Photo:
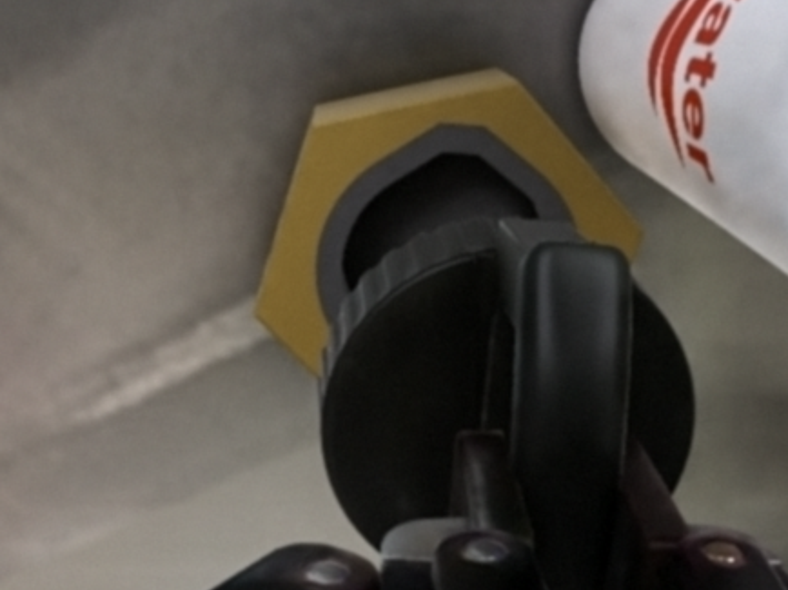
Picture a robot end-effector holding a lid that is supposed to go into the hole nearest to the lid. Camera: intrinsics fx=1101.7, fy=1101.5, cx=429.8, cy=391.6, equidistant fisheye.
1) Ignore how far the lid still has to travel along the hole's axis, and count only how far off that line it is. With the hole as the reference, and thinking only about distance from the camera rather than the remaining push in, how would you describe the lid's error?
Closer to the camera than the target
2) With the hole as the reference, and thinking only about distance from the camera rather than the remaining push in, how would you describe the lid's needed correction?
Further from the camera
